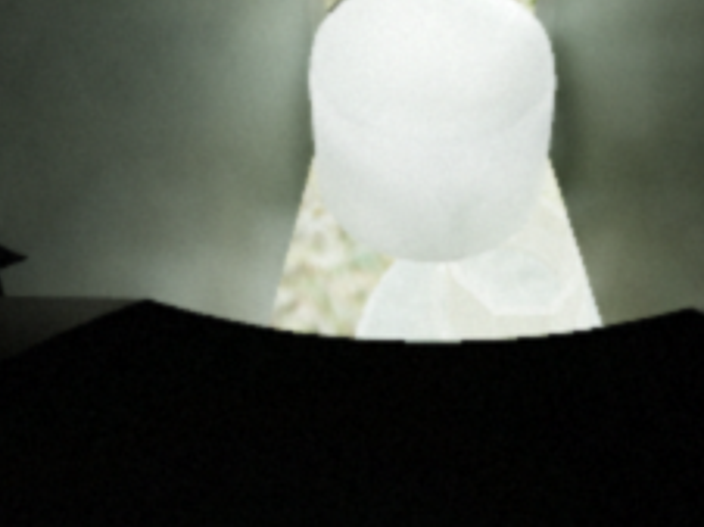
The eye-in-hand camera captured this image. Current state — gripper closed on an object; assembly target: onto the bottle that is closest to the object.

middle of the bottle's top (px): [515, 247]
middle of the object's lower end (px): [429, 159]
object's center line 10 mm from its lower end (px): [430, 103]
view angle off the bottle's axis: 31°
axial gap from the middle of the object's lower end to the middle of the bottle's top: 37.4 mm
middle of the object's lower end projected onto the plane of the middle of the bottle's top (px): [427, 309]
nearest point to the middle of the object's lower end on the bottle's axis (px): [535, 95]

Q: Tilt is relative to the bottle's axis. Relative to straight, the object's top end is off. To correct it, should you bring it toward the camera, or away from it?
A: toward

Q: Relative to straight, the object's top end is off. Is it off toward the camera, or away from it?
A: away

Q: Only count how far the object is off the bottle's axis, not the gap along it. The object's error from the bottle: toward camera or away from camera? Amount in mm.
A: Toward camera, 12.2 mm.

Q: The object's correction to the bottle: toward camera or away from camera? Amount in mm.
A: Away from camera, 12.2 mm.
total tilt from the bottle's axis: 4°
